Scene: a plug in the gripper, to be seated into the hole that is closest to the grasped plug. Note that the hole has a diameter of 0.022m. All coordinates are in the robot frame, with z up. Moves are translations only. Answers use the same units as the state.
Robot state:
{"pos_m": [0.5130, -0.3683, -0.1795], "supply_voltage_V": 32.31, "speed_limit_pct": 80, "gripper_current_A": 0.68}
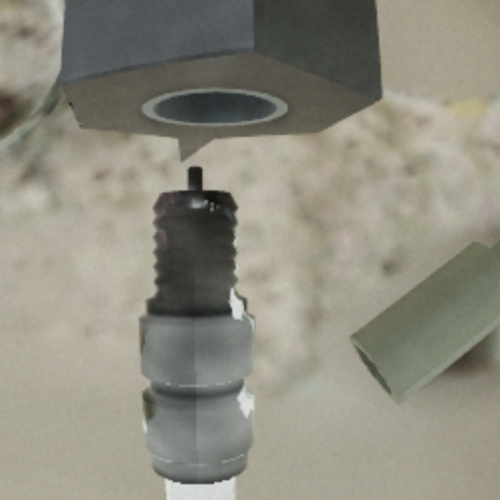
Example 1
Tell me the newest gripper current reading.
0.68 A
